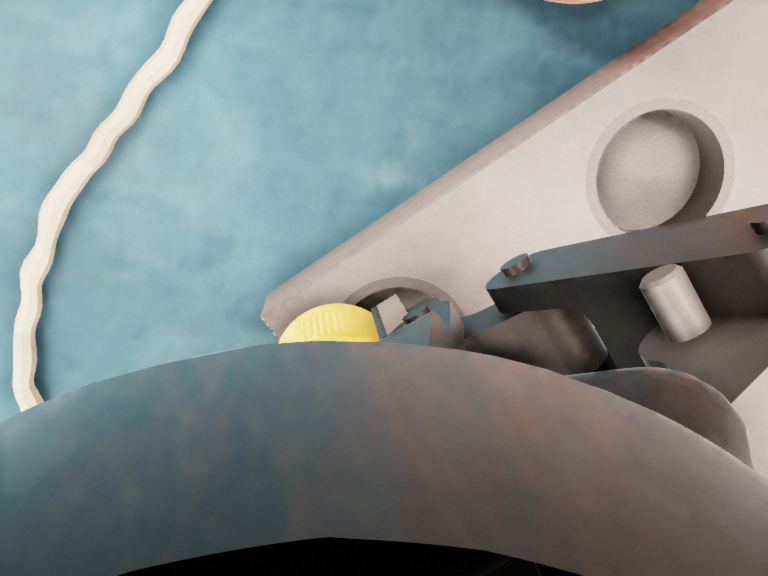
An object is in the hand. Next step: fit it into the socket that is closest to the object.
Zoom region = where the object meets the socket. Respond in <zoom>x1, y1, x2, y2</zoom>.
<zoom>60, 100, 530, 570</zoom>
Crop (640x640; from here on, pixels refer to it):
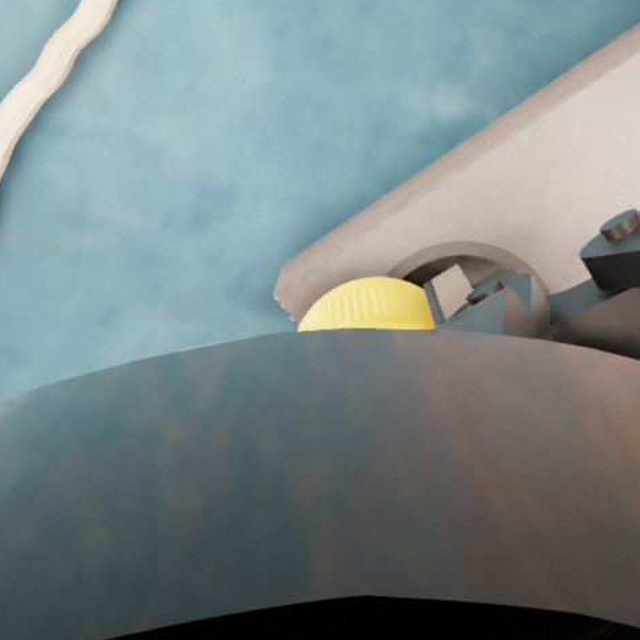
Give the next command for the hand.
Tilt the object's rear end 4° to the left, pivoting on its leading end. Move the object 15 mm to the right and 1 mm toward the viewer. Then guide it straight in.
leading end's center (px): [377, 358]
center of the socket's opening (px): [461, 336]
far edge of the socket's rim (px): [468, 414]
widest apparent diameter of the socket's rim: 170 px
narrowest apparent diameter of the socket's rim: 158 px
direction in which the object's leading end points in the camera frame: [-0.12, -0.26, 0.96]
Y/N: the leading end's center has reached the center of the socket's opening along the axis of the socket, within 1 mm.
no
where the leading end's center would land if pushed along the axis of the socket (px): [377, 348]
